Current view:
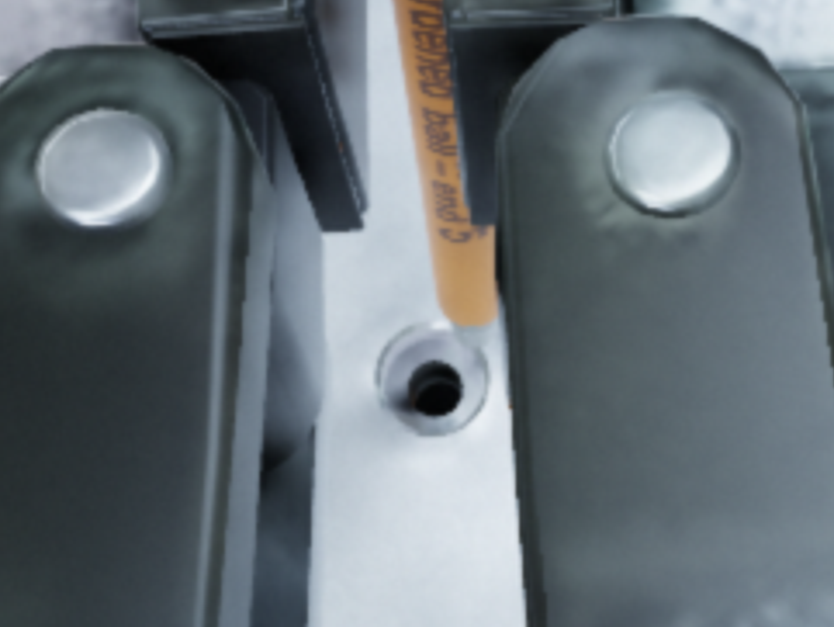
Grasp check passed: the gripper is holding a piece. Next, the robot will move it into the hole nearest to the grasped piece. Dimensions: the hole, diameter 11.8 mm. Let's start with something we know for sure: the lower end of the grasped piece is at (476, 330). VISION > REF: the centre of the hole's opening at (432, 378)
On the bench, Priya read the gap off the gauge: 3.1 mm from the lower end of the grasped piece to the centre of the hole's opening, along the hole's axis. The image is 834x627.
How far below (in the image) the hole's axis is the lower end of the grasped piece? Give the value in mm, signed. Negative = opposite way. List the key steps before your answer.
Lower end at (476, 330), hole at (432, 378)
Gap along the axis ≈ 3.1 mm
Pushed straight in, it lands at (476, 336)
Its miss has a component of 41.7 px up in the image
Scale that way ≈ 8.8 px/mm
Offset = 41.7 / 8.8 = 4.7 mm
So: -4.7
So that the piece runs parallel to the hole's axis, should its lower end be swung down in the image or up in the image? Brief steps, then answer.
Lower end at (476, 330)
50 mm back along its center line: (454, 131)
If it were straight, that would be at (460, 206)
The difference has a component of 77.1 px up in the image
At about 11.14 px/mm, that's 77.1 / 11.14 = 6.9 mm
Its back end leans asin(6.9 / 50) = 8° that way, so its lower end points down in the image
So: Up
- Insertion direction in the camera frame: [0.03, 0.34, 0.94]
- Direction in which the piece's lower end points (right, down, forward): [0.04, 0.47, 0.88]
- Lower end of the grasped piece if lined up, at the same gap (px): (430, 373)
